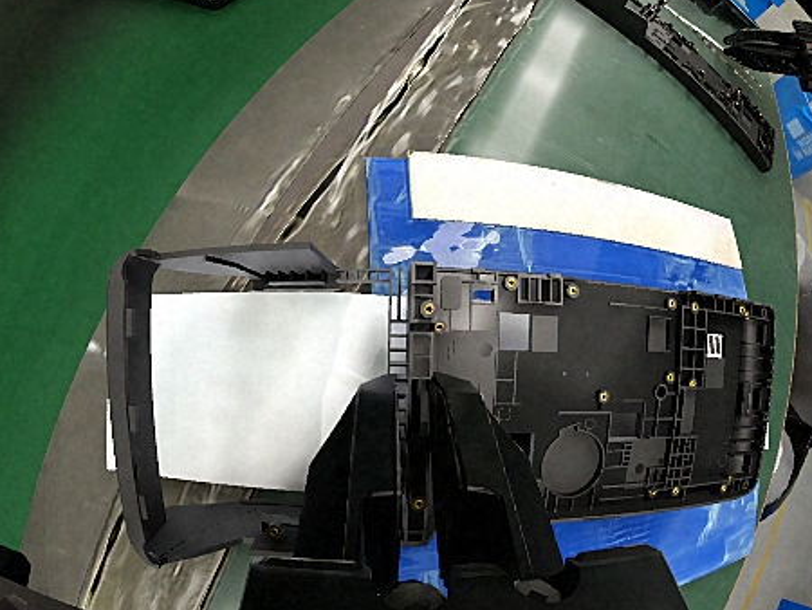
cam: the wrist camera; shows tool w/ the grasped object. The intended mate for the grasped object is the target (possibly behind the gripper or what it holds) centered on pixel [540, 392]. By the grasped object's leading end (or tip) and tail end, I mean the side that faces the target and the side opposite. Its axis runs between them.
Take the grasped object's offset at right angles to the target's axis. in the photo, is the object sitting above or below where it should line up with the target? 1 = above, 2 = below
2
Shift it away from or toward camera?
Away
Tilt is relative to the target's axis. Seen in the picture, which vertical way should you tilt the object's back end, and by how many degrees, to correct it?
Up, 11°
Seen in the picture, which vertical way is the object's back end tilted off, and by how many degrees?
Down, 11°
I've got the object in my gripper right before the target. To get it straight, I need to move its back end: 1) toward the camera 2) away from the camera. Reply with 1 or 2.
2
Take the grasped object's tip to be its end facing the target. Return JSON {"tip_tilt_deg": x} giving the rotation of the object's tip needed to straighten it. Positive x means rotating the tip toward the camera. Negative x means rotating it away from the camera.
{"tip_tilt_deg": 8}
